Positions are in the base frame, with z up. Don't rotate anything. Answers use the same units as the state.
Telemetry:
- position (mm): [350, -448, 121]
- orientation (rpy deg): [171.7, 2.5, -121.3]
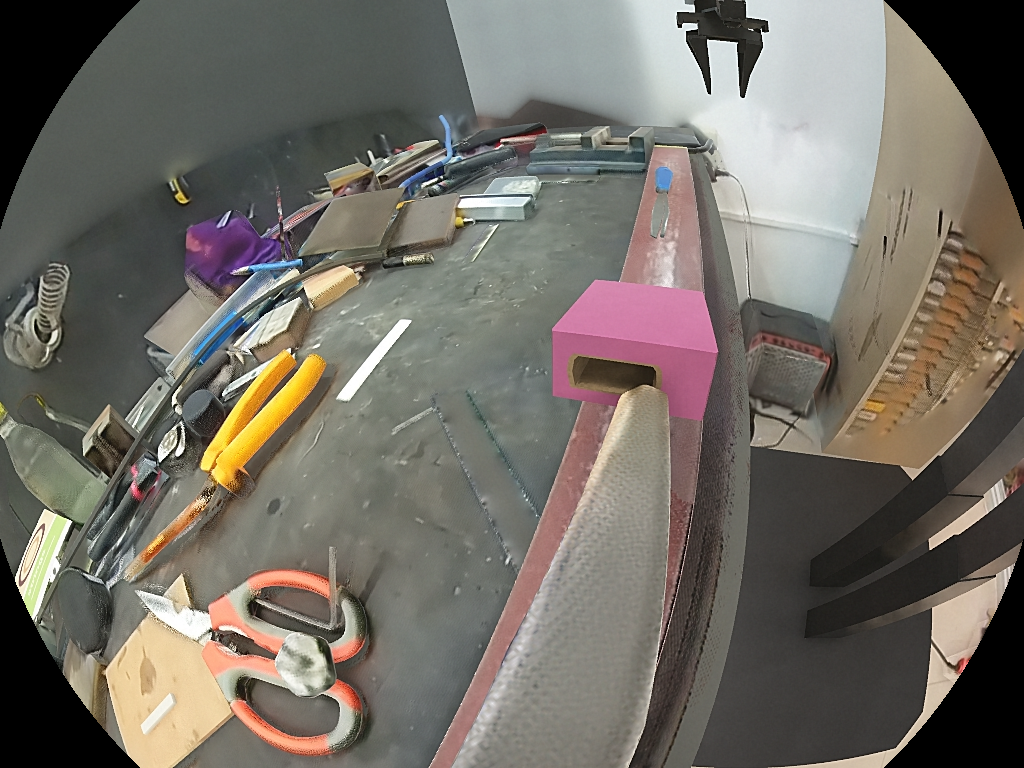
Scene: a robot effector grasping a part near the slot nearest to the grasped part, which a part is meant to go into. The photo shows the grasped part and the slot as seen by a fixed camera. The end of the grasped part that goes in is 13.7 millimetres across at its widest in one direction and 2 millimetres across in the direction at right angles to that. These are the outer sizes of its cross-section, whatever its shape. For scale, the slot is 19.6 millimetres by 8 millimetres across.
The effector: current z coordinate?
121
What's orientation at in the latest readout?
[171.7, 2.5, -121.3]
